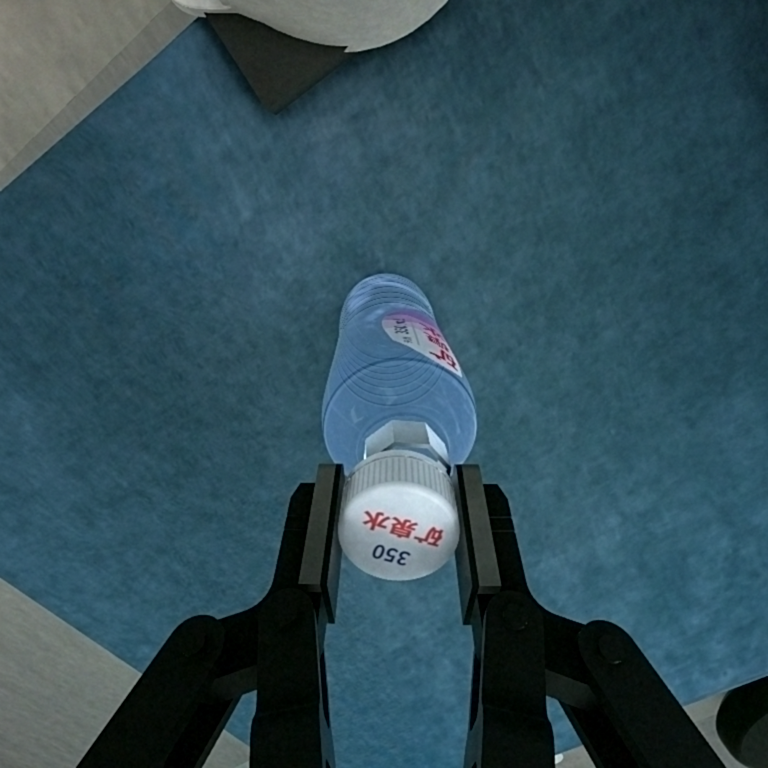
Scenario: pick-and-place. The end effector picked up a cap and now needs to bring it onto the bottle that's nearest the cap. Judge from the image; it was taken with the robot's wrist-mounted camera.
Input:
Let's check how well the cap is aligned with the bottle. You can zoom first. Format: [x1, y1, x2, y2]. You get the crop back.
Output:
[320, 360, 520, 560]
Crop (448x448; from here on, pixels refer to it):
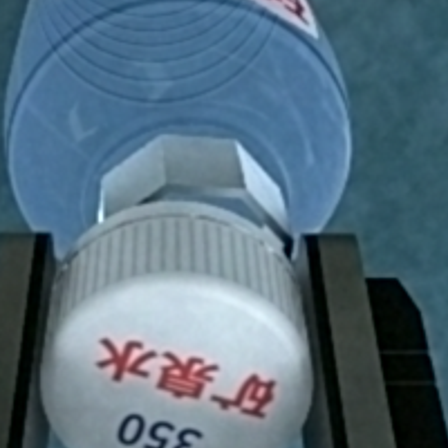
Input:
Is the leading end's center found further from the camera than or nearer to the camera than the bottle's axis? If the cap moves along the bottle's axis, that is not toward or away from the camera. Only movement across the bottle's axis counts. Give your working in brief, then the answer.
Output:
Leading end at (175, 307), bottle at (194, 268)
Gap along the axis ≈ 3.8 mm
Pushed straight on, it lands at (173, 289)
Its miss has a component of 19.1 px further from the camera
Scale that way ≈ 6.07 px/mm
Offset = 19.1 / 6.07 = 3.1 mm
=> Further
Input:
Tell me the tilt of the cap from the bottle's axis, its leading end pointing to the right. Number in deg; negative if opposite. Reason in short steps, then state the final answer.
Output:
Leading end at (175, 307)
10 mm back along its center line: (175, 357)
If it were straight, that would be at (180, 358)
The difference has a component of 4.3 px to the left
At about 8.09 px/mm, that's 4.3 / 8.09 = 0.5 mm
Its rear end leans asin(0.5 / 10) = 3° that way, so its leading end points to the right
=> +3
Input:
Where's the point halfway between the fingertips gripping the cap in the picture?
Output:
(175, 310)
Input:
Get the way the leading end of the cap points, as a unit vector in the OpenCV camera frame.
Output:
[0.02, -0.39, 0.92]
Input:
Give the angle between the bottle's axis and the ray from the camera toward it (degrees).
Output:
36 degrees
